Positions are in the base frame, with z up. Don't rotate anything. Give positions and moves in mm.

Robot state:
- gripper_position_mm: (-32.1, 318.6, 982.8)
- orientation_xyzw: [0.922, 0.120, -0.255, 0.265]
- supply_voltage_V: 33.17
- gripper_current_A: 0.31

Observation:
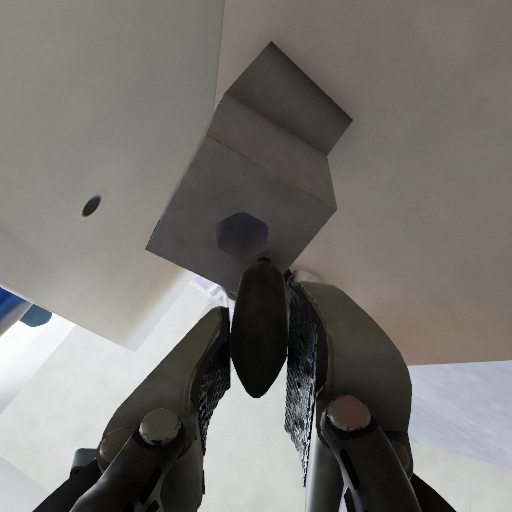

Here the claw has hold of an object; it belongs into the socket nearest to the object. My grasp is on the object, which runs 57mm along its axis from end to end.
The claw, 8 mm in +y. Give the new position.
(-32.1, 326.6, 982.8)

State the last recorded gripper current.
0.31 A
